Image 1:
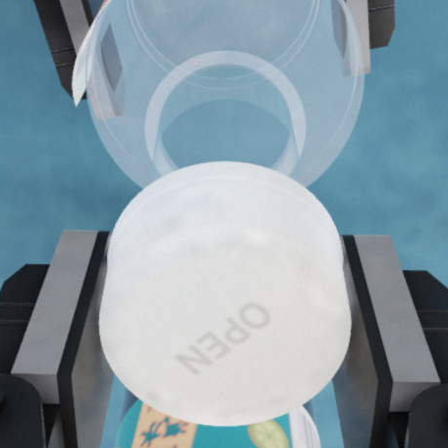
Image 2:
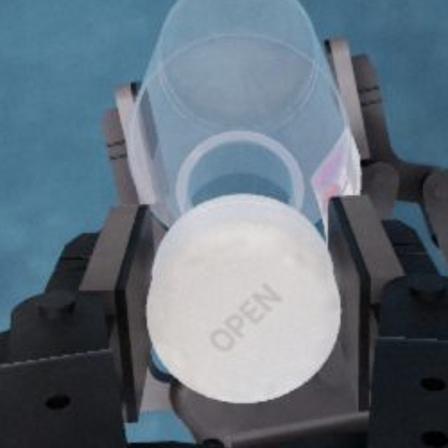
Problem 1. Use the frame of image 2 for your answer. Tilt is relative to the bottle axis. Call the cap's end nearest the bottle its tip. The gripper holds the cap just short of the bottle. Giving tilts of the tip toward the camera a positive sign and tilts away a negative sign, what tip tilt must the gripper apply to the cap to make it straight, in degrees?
+7°

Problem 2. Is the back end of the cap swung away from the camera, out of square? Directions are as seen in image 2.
No

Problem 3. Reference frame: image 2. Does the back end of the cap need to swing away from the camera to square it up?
Yes

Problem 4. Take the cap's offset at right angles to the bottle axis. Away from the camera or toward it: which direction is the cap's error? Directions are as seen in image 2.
Toward the camera.

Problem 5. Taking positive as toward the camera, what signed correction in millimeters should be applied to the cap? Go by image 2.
-2.8 mm
